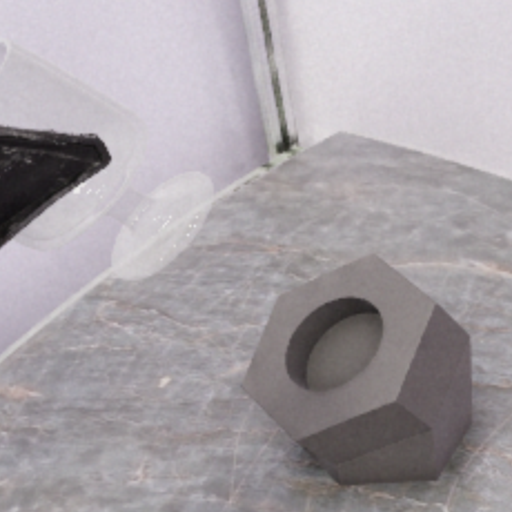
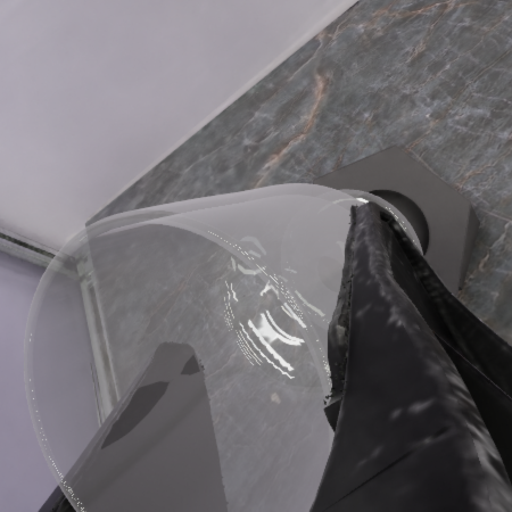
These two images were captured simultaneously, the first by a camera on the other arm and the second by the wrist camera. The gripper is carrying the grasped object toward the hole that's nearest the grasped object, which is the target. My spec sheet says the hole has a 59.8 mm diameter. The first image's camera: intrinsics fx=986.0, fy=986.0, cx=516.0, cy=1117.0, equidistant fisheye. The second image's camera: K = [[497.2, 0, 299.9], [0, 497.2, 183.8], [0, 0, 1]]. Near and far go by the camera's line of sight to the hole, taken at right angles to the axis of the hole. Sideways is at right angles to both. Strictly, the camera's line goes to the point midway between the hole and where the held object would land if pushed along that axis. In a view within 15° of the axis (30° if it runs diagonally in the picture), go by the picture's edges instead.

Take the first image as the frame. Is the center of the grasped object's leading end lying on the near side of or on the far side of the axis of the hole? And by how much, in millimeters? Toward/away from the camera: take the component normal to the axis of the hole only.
6.6 mm to the near side

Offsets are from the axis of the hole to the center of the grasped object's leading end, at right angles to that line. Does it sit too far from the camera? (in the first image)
No.

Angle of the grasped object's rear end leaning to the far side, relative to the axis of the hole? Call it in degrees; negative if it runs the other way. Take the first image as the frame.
8
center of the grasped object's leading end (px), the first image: (165, 227)
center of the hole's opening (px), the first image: (332, 343)
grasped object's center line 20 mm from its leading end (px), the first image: (130, 207)
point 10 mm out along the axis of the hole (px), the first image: (322, 336)
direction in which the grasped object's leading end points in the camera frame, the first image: [0.46, -0.15, 0.88]
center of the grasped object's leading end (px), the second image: (350, 262)
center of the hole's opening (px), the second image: (382, 234)
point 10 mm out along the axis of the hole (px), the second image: (380, 236)
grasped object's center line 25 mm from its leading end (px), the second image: (328, 278)
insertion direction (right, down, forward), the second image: [0.28, 0.00, 0.96]
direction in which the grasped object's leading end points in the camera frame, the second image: [0.39, -0.07, 0.92]
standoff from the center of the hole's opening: 141.9 mm
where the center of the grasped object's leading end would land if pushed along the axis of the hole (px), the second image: (390, 228)
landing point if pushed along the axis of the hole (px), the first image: (341, 346)
